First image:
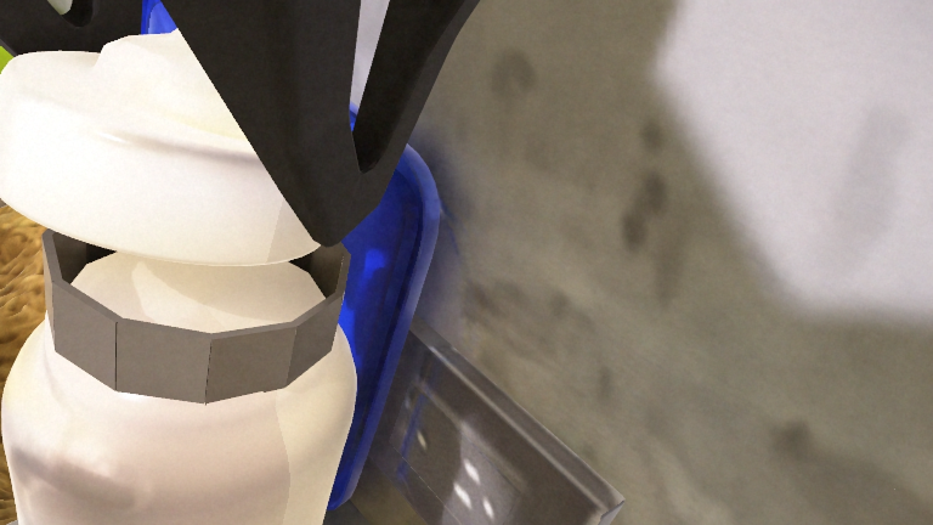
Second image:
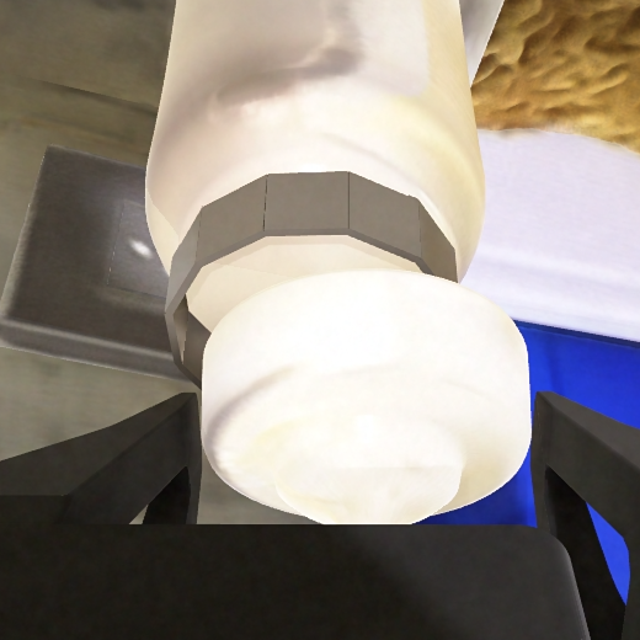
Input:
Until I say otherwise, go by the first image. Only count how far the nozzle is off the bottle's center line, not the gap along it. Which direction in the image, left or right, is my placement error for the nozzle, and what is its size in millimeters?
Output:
Left, 6.1 mm
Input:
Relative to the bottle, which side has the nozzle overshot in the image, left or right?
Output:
Left
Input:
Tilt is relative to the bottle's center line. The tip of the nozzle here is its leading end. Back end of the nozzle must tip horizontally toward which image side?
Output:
Left
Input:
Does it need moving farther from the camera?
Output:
No.
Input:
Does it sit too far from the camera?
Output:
Yes.
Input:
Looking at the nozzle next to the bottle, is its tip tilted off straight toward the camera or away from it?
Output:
Its tip is tilted off toward the camera.
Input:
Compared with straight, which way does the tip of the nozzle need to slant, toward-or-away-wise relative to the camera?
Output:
Away from the camera
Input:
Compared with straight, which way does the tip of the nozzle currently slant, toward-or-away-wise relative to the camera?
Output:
Toward the camera
